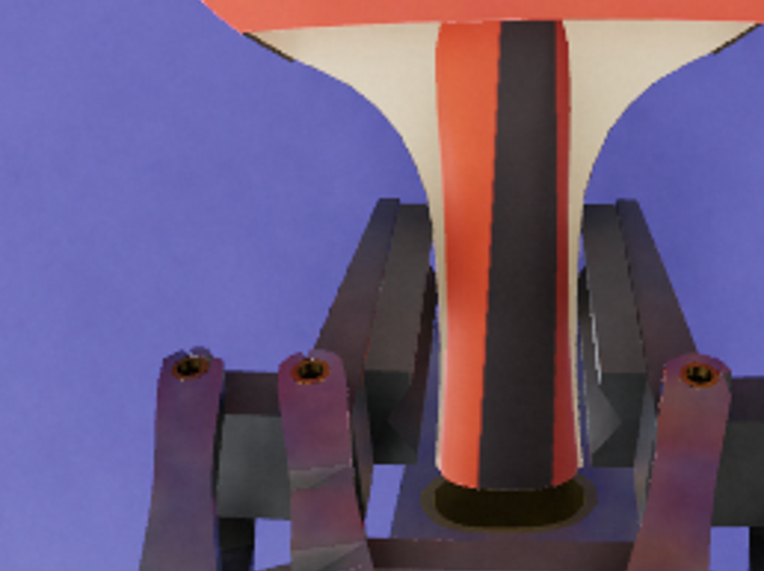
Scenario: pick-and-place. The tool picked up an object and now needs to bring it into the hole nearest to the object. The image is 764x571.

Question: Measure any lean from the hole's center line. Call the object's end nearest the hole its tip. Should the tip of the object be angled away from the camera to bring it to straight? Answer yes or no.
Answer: no
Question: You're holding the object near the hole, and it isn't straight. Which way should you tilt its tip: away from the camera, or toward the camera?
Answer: toward
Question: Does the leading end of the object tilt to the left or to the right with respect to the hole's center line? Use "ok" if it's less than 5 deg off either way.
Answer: ok
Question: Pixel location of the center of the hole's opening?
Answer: (508, 496)
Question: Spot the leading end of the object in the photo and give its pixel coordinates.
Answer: (509, 460)
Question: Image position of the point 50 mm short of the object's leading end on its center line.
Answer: (507, 270)
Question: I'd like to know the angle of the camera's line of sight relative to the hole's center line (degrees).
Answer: 56 deg
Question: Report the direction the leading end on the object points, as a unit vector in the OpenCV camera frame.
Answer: [0.05, 0.89, 0.46]
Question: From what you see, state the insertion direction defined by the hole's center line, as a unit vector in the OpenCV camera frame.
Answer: [0.06, 0.93, 0.37]
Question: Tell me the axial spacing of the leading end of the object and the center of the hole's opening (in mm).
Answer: 10.3 mm
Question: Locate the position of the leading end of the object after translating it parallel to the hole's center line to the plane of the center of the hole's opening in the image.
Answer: (510, 496)
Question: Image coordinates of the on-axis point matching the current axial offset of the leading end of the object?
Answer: (507, 461)
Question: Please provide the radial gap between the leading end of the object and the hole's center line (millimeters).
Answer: 0.3 mm
